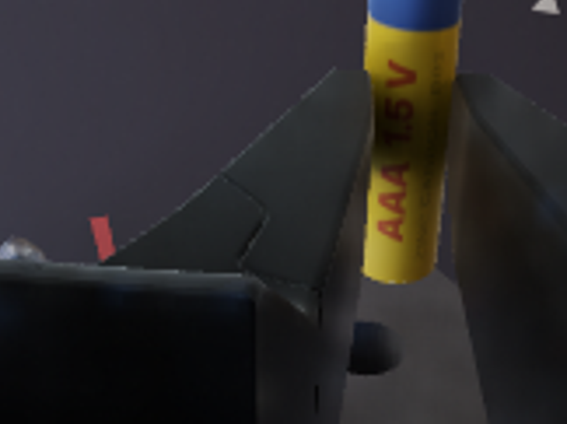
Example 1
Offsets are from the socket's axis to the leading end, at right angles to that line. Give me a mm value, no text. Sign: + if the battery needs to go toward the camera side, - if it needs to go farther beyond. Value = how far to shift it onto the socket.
3.4
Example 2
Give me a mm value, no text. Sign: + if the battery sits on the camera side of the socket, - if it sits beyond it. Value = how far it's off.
-3.4
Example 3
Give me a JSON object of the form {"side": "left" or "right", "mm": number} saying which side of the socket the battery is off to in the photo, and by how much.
{"side": "right", "mm": 2.9}
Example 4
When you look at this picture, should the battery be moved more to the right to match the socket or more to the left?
left
